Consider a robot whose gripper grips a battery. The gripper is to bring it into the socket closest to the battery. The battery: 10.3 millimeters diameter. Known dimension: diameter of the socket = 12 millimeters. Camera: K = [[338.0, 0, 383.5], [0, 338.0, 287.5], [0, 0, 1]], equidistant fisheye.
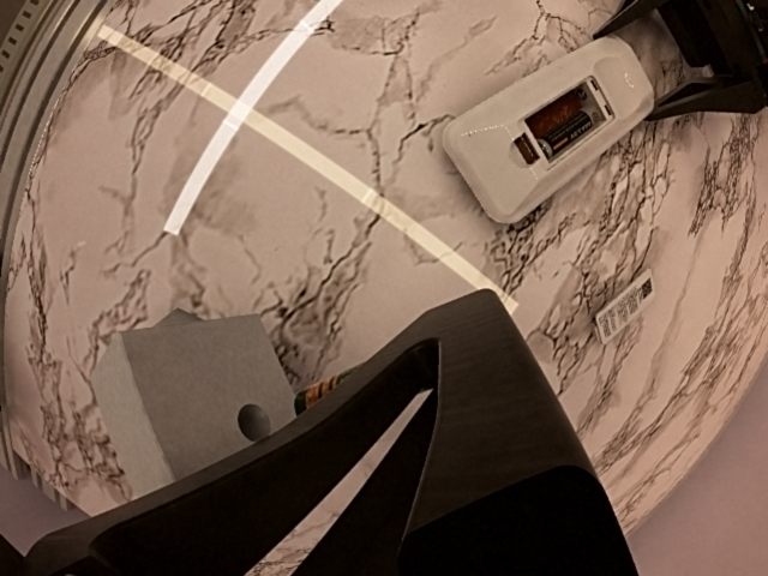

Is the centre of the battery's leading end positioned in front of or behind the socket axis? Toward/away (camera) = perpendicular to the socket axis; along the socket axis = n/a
in front
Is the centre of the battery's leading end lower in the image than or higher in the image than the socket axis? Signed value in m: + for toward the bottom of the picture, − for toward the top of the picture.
0.0022
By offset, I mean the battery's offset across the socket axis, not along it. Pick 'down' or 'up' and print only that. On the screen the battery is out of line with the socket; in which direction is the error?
down
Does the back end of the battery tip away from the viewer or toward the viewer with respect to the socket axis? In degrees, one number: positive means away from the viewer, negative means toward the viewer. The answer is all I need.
-1.3
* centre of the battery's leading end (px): [307, 411]
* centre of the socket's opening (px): [254, 423]
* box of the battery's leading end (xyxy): [290, 390, 322, 431]
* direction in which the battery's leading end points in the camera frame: [-0.79, 0.46, 0.40]
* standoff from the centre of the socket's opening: 0.0262 m
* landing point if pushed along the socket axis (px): [247, 433]
